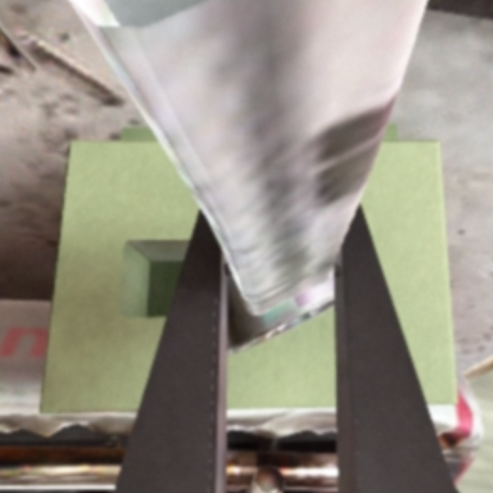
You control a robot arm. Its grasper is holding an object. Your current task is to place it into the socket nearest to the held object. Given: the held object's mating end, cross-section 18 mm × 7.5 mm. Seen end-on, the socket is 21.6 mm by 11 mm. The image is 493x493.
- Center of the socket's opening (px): (193, 277)
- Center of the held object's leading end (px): (286, 297)
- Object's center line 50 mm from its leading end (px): (274, 235)
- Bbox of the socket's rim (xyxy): [118, 238, 266, 317]
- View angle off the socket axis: 7°

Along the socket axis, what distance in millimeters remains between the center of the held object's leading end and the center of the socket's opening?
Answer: Hard to tell when looking along the axis: about 10 to 25 mm. A look from the side would help.
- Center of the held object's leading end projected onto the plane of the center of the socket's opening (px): (284, 306)
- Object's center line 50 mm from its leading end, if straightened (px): (296, 247)

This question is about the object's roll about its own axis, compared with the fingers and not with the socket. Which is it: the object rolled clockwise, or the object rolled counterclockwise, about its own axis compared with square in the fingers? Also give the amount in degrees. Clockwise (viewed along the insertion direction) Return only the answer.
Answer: Counterclockwise, 24°

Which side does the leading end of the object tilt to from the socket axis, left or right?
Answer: Right

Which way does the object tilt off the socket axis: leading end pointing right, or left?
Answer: Right

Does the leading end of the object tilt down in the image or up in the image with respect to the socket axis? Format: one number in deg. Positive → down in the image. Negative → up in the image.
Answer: +1

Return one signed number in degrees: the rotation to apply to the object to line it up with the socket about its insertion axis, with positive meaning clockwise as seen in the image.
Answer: 25

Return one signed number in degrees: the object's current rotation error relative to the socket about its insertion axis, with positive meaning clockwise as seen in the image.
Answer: -25

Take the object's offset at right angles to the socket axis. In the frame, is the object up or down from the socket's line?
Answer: It's down from the line in the frame.

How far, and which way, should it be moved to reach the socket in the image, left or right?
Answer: 13.7 mm left

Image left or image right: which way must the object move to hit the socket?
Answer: Image left
